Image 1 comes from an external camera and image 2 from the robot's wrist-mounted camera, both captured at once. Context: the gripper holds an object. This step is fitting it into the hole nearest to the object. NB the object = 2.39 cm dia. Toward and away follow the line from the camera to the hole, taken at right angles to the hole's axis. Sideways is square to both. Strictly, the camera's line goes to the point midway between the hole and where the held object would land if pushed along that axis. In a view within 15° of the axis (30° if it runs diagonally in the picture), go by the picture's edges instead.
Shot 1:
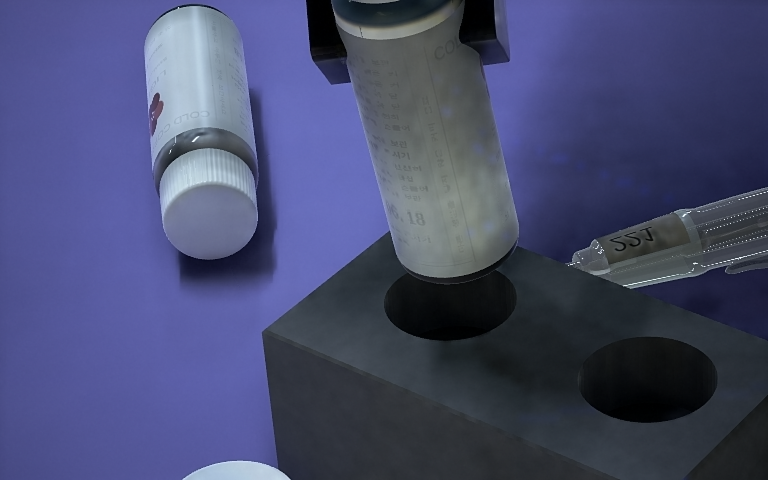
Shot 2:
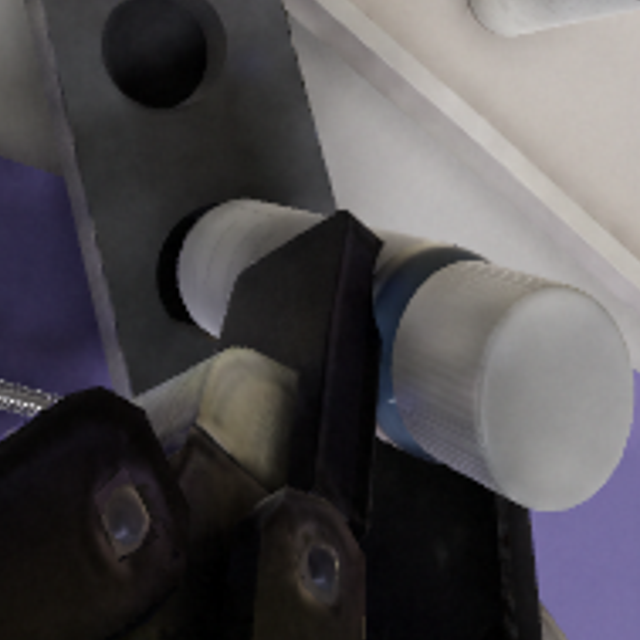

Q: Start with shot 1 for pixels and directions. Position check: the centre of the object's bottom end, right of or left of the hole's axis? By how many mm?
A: Right, 2.5 mm
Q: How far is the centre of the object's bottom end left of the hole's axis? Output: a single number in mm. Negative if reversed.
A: -2.5
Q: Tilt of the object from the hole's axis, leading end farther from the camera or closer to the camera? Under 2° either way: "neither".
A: Farther
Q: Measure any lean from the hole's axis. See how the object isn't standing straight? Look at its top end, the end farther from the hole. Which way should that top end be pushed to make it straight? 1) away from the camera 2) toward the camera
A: 1
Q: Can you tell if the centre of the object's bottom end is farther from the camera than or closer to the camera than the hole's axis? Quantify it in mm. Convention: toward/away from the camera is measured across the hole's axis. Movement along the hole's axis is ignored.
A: Closer, 1.7 mm
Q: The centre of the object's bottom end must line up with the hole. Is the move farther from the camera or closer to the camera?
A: Farther
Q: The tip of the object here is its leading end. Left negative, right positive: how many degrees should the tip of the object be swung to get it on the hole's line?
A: -8°
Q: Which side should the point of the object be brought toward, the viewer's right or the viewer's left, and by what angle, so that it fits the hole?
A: The viewer's left, 8°
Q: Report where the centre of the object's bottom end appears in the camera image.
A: (459, 248)
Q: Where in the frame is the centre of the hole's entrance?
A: (450, 300)
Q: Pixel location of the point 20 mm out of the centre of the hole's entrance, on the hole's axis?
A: (444, 215)
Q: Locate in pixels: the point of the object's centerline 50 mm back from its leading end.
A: (407, 34)
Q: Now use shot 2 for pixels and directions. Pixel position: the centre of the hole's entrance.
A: (221, 271)
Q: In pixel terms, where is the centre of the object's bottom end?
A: (235, 265)
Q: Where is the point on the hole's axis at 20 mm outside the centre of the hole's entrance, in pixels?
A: (252, 287)
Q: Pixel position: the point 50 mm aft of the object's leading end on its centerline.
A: (396, 330)
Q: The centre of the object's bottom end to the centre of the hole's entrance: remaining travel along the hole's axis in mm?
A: 13.3 mm
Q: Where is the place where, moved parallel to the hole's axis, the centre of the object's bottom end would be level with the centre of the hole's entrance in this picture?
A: (216, 256)
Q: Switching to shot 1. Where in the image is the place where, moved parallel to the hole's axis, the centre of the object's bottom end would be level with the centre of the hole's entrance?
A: (463, 304)
